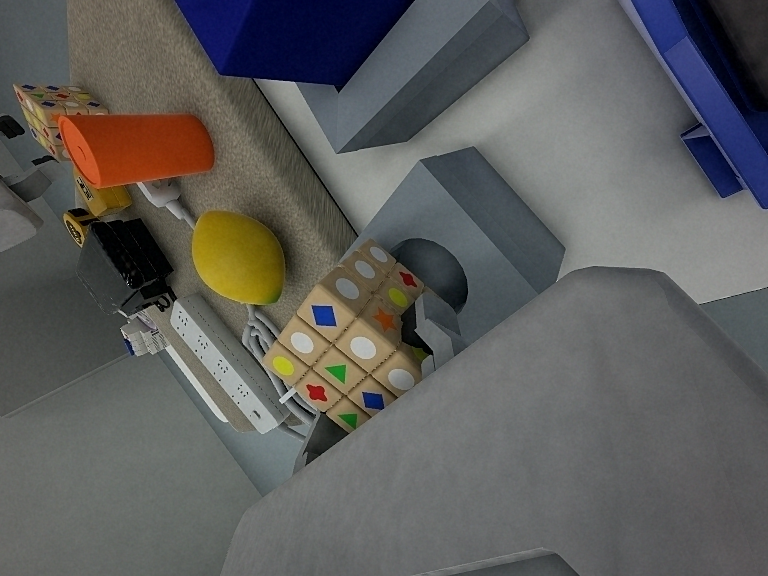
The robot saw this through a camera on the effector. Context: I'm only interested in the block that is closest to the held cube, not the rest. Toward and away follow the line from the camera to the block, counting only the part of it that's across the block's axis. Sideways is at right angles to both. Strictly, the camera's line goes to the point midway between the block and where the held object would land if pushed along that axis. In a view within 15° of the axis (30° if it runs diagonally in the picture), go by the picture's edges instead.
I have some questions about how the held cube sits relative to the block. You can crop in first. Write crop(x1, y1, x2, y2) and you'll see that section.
crop(270, 40, 730, 500)
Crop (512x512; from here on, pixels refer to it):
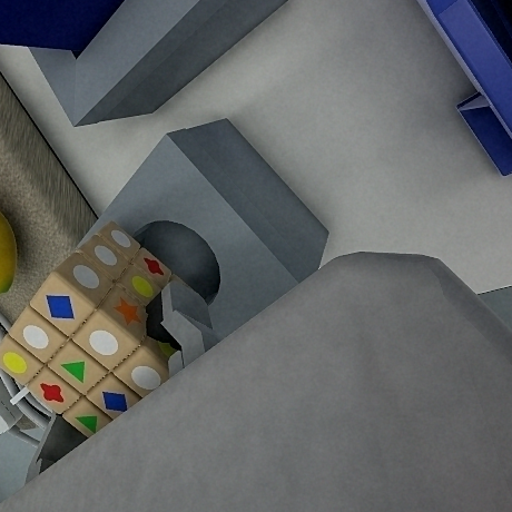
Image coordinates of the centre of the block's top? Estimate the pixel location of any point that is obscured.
[169, 270]
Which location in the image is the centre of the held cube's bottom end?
[123, 294]
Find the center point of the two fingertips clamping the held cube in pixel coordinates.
[122, 345]
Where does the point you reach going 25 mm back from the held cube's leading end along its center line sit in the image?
[106, 321]
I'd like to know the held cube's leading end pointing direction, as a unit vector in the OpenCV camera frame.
[0.30, -0.44, 0.85]
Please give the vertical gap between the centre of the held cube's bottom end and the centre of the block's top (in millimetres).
17
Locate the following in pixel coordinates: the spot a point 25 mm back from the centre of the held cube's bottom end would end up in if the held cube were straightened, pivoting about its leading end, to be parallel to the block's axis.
[94, 320]
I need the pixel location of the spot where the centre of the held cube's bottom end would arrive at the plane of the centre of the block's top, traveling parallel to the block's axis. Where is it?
[140, 280]
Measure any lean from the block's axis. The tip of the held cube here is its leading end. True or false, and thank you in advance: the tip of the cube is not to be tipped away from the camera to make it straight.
True
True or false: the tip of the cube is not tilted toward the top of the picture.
False
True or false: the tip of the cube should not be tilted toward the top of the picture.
True
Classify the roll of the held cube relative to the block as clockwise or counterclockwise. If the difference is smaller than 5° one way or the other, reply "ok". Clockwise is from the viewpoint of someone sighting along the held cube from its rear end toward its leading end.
ok
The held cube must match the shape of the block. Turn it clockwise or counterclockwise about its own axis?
Clockwise
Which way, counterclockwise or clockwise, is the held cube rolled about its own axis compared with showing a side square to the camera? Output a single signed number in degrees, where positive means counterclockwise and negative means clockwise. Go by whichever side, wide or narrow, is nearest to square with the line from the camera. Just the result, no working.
-9
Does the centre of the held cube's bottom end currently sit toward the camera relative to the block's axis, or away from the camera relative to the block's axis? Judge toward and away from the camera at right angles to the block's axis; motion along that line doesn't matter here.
Away
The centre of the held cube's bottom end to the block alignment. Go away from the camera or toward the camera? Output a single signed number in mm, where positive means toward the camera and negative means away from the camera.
+19
